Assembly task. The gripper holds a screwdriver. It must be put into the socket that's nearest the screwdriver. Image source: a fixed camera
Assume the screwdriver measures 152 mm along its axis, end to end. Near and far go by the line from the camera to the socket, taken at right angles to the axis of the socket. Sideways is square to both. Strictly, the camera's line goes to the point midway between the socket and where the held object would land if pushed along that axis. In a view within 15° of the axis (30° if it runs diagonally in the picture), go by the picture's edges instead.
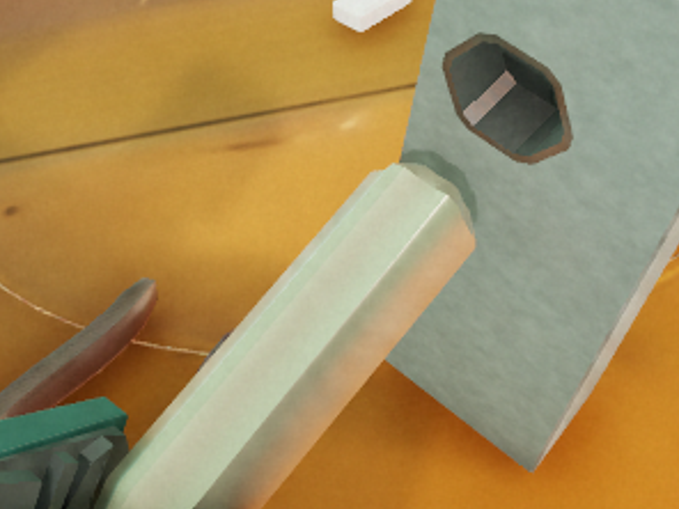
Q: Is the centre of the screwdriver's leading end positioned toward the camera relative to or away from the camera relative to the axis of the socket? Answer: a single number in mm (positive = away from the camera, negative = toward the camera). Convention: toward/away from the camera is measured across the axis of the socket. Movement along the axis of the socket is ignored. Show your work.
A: Leading end at (436, 192), socket at (505, 100)
Gap along the axis ≈ 14.9 mm
Pushed straight in, it lands at (502, 125)
Its miss has a component of 19.9 px away from the camera
Scale that way ≈ 4.77 px/mm
Offset = 19.9 / 4.77 = 4.2 mm
Answer: 4.2
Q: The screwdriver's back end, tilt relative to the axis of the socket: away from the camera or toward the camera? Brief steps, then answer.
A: If it were straight, the screwdriver would be seen about 57° from end-on
It's seen about 65° from end-on
Its back end leans 65 - 57 = 8° away from the camera, so its leading end points toward the camera
Answer: Away
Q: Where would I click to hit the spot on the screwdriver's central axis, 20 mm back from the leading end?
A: (338, 312)
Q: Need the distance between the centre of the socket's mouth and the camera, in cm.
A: 14.8 cm
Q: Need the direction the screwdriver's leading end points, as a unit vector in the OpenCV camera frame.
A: [0.60, -0.67, 0.44]
